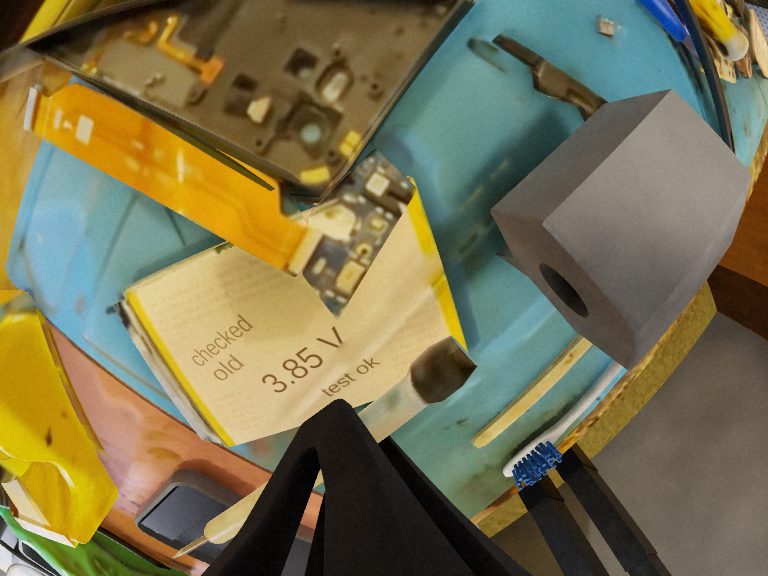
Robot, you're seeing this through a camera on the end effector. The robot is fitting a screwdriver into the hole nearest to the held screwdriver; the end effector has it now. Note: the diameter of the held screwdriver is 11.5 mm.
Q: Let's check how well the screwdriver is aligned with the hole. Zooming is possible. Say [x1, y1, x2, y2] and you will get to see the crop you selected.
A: [320, 200, 620, 500]
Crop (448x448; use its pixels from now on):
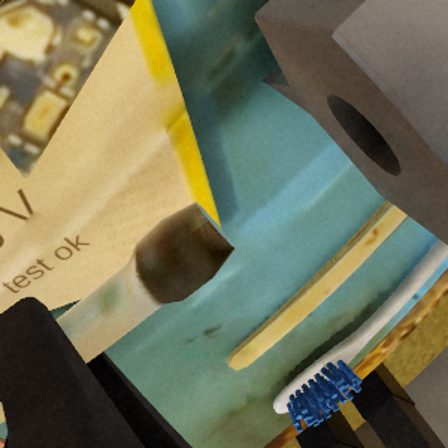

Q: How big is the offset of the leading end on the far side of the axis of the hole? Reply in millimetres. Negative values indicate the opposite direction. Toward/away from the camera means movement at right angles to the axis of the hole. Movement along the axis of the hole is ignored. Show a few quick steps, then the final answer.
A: Leading end at (215, 224), hole at (363, 135)
Gap along the axis ≈ 24.1 mm
Pushed straight in, it lands at (337, 113)
Its miss has a component of 4.3 px farther from the camera
Scale that way ≈ 1.57 px/mm
Offset = 4.3 / 1.57 = 2.7 mm
Answer: 2.7

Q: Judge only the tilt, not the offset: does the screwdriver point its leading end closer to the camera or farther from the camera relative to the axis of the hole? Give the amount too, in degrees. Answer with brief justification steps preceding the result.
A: If it were straight, the screwdriver would be seen about 95° from end-on
It's seen about 94° from end-on
Its back end leans 95 - 94 = 1° closer to the camera, so its leading end points farther from the camera
Answer: farther, 1°
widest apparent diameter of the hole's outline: 107 px
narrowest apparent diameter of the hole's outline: 25 px
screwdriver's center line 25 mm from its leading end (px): (89, 328)
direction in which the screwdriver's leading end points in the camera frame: [0.73, -0.67, -0.12]
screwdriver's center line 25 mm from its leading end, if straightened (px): (89, 327)
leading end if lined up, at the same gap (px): (236, 251)
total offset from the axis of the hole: 5.7 mm
